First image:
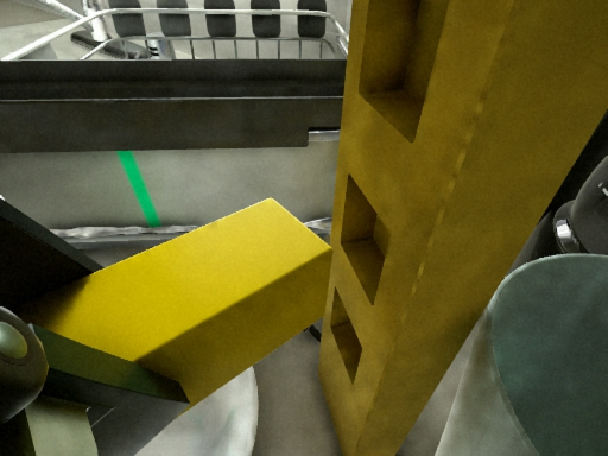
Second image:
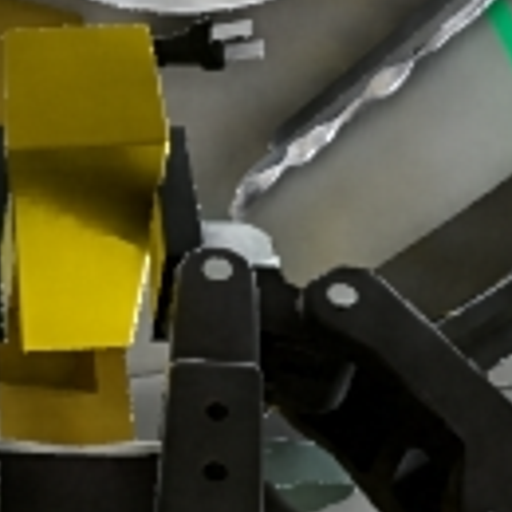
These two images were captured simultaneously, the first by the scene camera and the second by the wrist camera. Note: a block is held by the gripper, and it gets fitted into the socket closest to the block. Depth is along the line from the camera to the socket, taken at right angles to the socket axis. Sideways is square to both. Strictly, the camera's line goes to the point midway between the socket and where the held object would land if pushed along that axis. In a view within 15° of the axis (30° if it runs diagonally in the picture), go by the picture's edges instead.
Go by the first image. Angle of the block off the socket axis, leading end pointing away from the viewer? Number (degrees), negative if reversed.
17

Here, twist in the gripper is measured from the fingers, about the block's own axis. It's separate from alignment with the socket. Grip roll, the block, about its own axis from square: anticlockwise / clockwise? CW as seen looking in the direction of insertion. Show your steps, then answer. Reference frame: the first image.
Across its leading end, its midline runs from (272, 231) to (330, 285)
Square in the fingers, that would run from (272, 229) to (330, 288)
So it's rolled about 5° anticlockwise
=> anticlockwise

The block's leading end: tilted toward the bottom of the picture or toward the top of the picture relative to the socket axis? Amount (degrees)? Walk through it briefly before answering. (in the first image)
Leading end at (299, 256)
30 mm back along its center line: (203, 309)
If it were straight, that would be at (192, 276)
The difference has a component of 32.7 px toward the bottom of the picture
At about 3.9 px/mm, that's 32.7 / 3.9 = 8.4 mm
Its tail end leans asin(8.4 / 30) = 16° that way, so its leading end points toward the top of the picture
=> 16 degrees up
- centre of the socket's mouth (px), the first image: (360, 239)
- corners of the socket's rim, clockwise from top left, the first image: (348, 172), (391, 234), (372, 307), (340, 243)
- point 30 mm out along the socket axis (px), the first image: (260, 257)
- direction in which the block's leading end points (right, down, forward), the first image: [0.78, -0.39, 0.49]
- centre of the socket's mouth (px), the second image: (45, 338)
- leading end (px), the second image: (73, 299)
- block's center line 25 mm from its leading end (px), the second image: (75, 250)
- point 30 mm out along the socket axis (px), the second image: (94, 286)
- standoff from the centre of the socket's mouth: 18.8 mm
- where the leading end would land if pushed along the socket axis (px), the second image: (43, 330)
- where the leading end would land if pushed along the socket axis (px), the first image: (360, 245)

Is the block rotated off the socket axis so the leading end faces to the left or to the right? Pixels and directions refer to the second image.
right

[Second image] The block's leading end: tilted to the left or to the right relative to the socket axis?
right
